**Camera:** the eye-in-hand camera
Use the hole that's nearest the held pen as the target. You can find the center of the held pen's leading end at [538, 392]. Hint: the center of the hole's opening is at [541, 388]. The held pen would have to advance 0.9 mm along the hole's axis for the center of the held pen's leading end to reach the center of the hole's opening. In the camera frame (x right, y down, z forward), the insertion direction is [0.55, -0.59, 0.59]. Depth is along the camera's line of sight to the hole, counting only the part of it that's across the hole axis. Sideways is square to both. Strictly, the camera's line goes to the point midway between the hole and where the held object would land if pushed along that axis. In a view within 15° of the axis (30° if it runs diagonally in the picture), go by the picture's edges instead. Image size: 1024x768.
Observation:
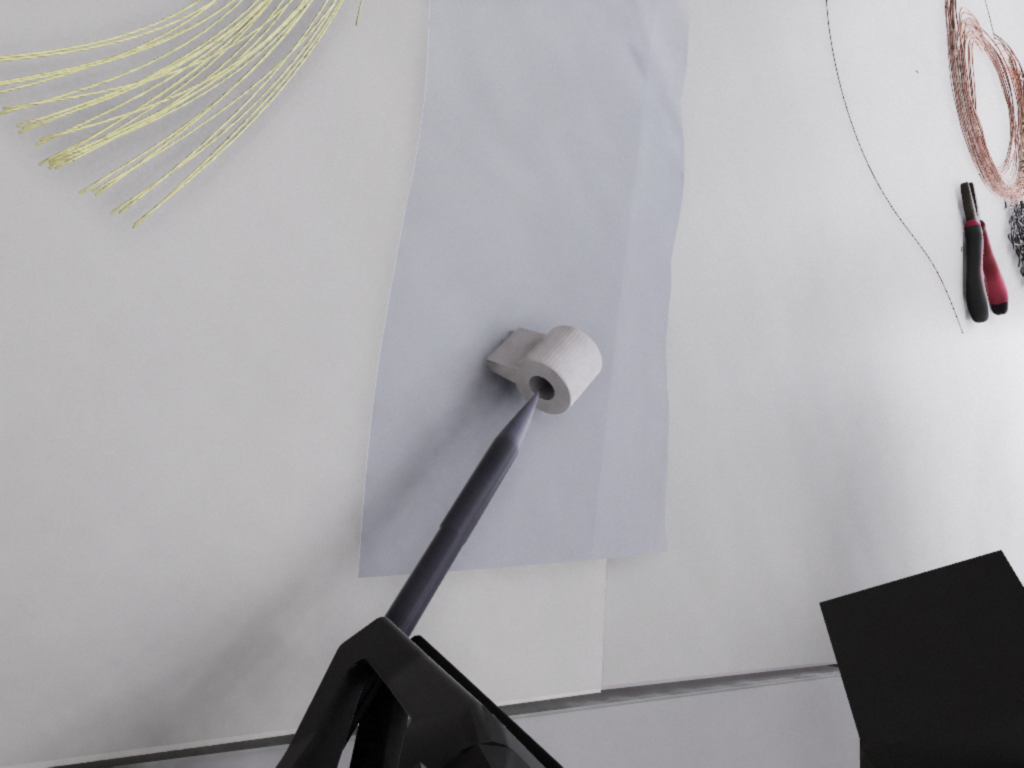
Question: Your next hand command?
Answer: Tilt the held pen's tail end 9 deg to the left, pivoting on its leading end. Shift the held pen 2 mm toward the viewer. Then push it straight in.
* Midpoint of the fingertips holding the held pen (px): [382, 642]
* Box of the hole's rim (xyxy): [529, 375, 554, 399]
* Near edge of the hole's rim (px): [548, 381]
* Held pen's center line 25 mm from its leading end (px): [506, 446]
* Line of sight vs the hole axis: 52 deg
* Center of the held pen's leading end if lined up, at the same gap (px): [540, 389]
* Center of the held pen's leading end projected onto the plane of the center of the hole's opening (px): [540, 390]
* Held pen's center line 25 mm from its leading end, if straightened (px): [496, 439]
